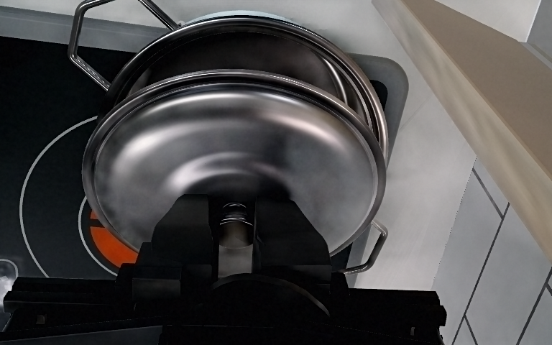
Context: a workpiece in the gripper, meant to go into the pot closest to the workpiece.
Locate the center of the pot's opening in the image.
(243, 160)

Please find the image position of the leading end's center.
(235, 188)

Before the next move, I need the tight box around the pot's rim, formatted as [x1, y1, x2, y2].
[104, 27, 378, 268]

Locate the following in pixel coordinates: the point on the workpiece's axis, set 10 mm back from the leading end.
(235, 214)

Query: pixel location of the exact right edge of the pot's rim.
(378, 159)

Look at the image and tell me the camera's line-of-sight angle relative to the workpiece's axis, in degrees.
47

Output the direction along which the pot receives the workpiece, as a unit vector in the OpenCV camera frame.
[-0.05, -0.50, 0.86]

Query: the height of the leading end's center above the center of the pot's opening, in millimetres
25

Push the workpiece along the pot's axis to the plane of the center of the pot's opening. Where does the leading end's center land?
(236, 150)

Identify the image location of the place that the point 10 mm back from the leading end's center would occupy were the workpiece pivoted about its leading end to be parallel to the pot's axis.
(235, 206)

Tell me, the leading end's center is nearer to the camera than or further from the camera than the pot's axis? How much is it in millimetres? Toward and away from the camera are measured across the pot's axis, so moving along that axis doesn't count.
4 mm nearer

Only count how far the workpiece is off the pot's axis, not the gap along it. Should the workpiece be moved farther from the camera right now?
Yes

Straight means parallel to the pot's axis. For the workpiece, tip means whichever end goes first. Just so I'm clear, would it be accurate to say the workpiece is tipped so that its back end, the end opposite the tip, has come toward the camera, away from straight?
No

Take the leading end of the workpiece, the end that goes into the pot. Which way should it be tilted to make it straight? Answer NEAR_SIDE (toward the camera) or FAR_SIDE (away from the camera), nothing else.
FAR_SIDE

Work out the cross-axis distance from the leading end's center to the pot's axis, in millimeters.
5
